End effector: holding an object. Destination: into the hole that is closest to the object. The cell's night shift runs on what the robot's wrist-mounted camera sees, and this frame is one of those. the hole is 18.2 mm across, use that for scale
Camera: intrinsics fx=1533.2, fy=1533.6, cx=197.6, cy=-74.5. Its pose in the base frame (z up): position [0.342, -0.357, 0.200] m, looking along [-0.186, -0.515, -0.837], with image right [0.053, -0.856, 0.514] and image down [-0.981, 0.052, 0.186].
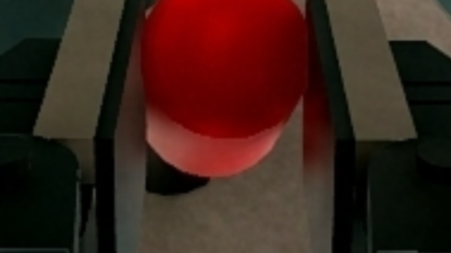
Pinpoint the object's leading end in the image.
(210,104)
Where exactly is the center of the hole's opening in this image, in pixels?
(168,126)
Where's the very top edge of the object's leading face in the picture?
(210,31)
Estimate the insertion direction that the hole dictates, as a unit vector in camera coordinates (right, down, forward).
[-0.11, 0.27, 0.96]
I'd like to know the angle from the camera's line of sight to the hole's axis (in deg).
10°
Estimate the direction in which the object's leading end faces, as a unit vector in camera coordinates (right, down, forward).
[-0.05, 0.30, 0.95]
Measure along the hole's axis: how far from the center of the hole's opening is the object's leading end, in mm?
Can't tell exactly from nearly end-on: probably 20 to 42 mm. A look from the side would settle it.
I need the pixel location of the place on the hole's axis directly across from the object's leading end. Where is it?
(187,95)
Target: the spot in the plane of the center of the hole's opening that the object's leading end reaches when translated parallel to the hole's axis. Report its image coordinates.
(189,133)
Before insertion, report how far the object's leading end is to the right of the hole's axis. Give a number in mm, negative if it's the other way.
2.8
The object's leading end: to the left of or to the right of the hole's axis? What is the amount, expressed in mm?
right, 2.8 mm
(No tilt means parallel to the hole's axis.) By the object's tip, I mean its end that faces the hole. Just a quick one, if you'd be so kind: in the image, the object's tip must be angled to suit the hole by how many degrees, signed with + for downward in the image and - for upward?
-2°
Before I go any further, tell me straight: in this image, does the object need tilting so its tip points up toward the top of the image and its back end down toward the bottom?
Yes
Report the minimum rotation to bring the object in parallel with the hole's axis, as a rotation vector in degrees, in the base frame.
[3, -2, -1]
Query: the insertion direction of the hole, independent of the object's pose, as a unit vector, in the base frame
[-0.45, -0.38, -0.81]
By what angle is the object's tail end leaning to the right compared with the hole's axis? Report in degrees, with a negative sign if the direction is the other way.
-4
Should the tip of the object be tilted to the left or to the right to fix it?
The tip should be tilted to the left.
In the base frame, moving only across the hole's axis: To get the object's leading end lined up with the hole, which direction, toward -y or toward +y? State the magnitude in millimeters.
+y, 2.3 mm
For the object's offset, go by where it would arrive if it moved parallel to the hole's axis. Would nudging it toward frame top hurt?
No
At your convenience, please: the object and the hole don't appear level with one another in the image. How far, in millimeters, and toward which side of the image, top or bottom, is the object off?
Toward the bottom, 0.9 mm
